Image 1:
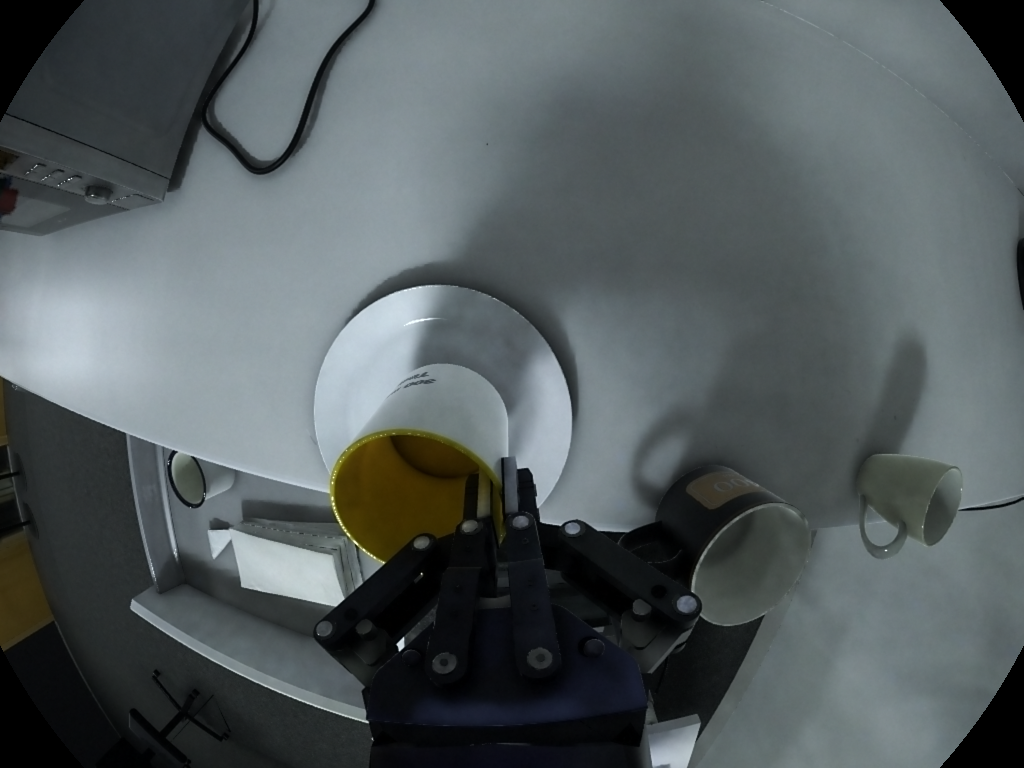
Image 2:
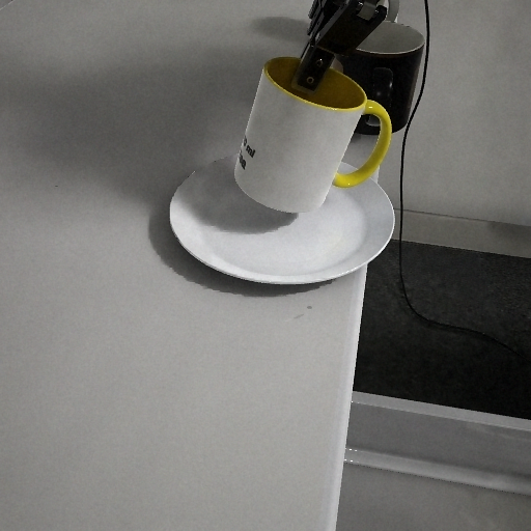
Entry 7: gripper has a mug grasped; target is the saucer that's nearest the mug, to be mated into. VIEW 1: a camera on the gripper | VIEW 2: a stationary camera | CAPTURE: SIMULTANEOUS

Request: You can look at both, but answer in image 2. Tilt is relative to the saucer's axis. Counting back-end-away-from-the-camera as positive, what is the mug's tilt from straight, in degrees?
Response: 2 degrees

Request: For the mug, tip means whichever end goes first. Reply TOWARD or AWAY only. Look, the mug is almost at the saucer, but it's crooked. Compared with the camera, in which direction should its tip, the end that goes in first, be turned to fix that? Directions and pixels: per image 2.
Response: AWAY

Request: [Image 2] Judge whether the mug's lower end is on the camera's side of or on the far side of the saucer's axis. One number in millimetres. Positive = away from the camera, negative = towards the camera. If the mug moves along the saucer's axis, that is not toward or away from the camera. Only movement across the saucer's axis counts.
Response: 11.7

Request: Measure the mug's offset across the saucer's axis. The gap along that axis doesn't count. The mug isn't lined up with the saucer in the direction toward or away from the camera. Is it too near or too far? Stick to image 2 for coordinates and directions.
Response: Too far
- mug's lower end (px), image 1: (446, 421)
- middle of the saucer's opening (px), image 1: (434, 423)
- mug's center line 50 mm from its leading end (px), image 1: (432, 461)
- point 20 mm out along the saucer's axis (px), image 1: (427, 429)
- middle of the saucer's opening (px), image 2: (282, 207)
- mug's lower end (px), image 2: (279, 185)
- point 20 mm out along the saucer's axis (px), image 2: (283, 187)
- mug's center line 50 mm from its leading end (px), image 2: (297, 133)
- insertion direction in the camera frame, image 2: [-0.02, 0.75, 0.66]
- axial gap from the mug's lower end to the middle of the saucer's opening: 14.1 mm
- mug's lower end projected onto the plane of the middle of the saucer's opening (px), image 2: (278, 198)
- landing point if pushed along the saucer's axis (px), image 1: (450, 418)
